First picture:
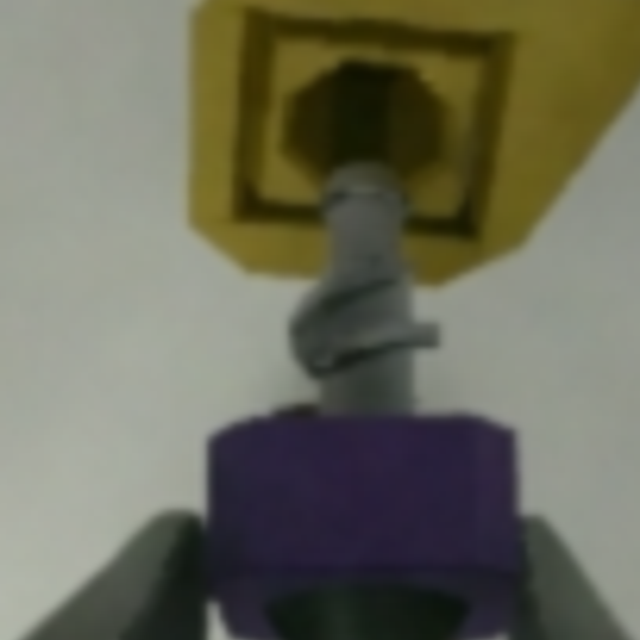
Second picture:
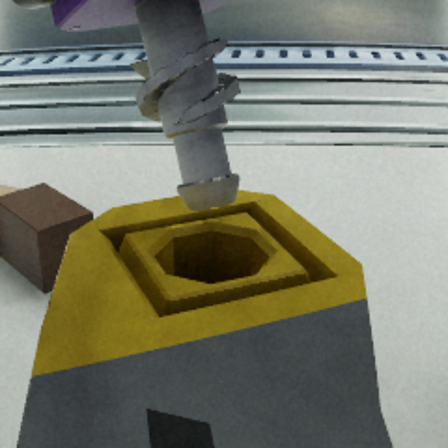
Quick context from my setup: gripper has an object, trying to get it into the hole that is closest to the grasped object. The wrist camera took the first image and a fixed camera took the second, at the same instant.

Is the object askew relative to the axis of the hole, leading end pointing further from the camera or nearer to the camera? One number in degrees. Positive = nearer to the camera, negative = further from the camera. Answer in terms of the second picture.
22
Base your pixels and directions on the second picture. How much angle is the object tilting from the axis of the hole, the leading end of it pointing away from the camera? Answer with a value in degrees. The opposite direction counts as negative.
-22
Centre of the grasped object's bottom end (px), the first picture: (364, 176)
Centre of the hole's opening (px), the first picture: (368, 132)
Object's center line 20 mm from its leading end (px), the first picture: (366, 422)
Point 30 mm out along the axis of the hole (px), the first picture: (370, 405)
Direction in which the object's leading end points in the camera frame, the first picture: [-0.02, -0.94, 0.34]
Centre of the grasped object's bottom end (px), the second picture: (213, 207)
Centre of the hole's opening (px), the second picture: (211, 250)
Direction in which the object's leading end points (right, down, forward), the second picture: [0.22, 0.97, 0.07]
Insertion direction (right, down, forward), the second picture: [0.08, 0.88, 0.46]
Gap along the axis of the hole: 5.1 mm
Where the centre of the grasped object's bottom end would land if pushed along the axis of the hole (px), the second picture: (213, 248)
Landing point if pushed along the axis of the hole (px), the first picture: (364, 135)
